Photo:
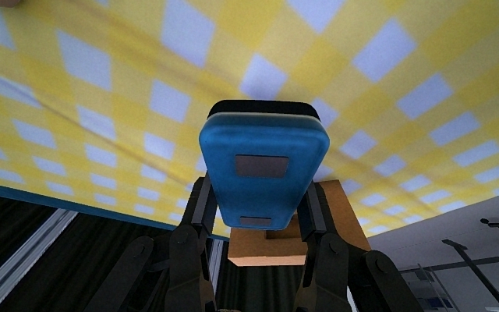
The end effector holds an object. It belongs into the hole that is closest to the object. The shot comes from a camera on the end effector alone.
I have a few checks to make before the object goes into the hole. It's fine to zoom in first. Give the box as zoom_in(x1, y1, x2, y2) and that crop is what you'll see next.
zoom_in(110, 10, 390, 290)
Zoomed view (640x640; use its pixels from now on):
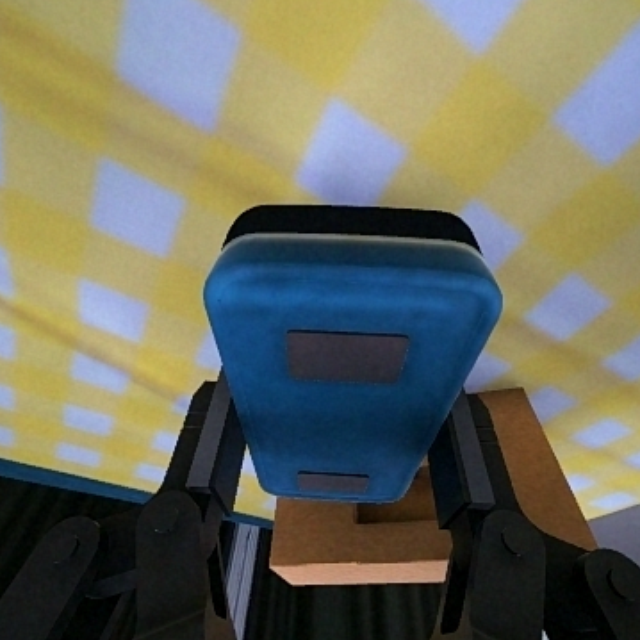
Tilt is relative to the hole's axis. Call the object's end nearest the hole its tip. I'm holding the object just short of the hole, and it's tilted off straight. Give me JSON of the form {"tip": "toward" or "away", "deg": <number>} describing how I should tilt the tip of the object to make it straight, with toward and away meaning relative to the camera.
{"tip": "toward", "deg": 6}
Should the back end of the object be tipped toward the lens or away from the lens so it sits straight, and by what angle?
Away from the lens, 6°
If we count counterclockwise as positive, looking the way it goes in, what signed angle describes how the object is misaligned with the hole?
-2°
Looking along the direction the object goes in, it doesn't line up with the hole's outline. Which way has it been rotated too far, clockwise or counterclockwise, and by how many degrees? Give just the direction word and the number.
clockwise 2
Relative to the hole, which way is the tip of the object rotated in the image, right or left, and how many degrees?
Left, 13 degrees
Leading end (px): [331, 473]
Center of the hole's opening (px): [413, 492]
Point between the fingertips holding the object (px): [338, 392]
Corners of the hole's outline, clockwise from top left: [351, 471], [470, 462], [486, 517], [353, 524]
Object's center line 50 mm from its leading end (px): [337, 411]
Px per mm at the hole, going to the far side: 2.3
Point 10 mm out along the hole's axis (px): [411, 483]
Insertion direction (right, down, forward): [0.24, 0.70, 0.67]
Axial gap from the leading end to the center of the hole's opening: 29.0 mm
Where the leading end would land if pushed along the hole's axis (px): [344, 500]
